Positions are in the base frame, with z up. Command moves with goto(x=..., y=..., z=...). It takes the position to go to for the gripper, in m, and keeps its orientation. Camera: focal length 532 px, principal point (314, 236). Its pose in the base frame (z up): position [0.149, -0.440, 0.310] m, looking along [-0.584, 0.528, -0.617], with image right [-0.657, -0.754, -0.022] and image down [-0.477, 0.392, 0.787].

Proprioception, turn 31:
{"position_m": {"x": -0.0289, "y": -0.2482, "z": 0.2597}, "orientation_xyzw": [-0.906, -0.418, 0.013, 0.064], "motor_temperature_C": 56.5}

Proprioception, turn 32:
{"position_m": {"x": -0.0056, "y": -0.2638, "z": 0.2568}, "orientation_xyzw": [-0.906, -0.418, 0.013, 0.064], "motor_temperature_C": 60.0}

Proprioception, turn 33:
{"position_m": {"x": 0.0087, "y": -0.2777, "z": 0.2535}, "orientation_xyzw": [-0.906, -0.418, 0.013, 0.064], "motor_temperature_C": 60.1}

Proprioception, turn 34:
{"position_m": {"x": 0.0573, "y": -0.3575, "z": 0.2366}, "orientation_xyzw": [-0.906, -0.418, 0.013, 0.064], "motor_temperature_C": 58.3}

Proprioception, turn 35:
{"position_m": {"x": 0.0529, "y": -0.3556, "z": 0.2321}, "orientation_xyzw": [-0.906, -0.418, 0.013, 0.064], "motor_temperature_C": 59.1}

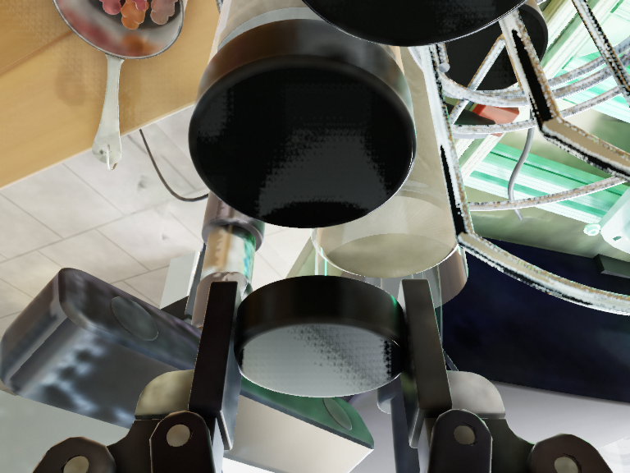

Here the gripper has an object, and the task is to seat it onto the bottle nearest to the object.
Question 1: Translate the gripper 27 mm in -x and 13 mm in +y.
goto(x=0.0259, y=-0.3426, z=0.2321)

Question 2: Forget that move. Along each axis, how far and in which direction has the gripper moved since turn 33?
{"x": 0.0442, "y": -0.0779, "z": -0.0214}
